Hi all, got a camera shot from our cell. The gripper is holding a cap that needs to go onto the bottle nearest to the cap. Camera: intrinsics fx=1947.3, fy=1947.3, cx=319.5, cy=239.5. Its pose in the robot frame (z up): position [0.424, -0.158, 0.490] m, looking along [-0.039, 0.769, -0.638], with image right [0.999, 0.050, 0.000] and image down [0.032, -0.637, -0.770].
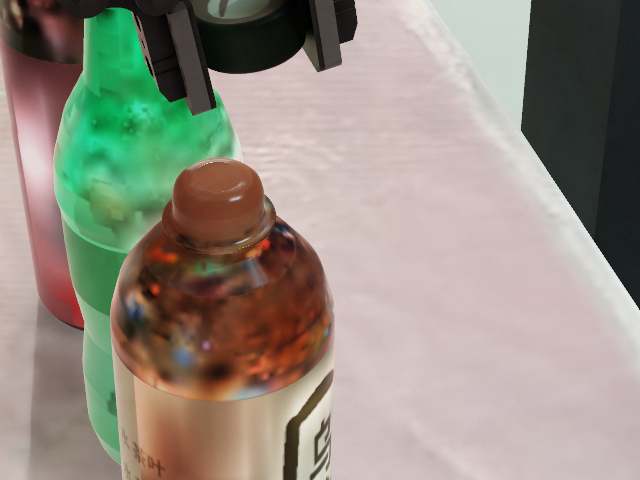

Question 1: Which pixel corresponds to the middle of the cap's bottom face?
(251, 47)
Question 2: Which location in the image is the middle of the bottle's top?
(217, 176)
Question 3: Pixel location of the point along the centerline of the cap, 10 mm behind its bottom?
(244, 16)
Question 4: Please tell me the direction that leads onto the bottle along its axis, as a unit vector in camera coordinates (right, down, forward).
[0.00, 0.77, 0.64]
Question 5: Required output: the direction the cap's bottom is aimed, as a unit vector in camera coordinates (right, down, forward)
[0.17, 0.78, 0.60]
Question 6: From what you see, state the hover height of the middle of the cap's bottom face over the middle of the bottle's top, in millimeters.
36
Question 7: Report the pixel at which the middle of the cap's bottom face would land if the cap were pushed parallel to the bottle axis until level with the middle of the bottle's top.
(254, 153)
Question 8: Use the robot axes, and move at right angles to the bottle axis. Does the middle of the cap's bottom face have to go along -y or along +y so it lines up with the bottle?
-y
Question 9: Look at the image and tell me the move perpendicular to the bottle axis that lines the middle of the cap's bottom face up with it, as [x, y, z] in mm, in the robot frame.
[-9.6, -11.3, 0.0]
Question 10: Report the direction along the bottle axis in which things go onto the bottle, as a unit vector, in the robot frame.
[0.00, 0.00, -1.00]
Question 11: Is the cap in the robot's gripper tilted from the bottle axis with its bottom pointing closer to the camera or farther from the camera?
Closer
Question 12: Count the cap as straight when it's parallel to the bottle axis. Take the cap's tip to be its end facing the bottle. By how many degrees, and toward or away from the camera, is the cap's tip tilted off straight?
3 degrees, toward the camera.
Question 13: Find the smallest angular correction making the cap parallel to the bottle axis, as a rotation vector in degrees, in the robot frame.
[1, 10, 0]
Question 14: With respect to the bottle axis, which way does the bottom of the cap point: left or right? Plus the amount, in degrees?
10° right
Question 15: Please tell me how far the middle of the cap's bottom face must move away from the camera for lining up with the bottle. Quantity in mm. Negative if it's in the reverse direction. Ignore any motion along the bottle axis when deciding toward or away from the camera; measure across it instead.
-10
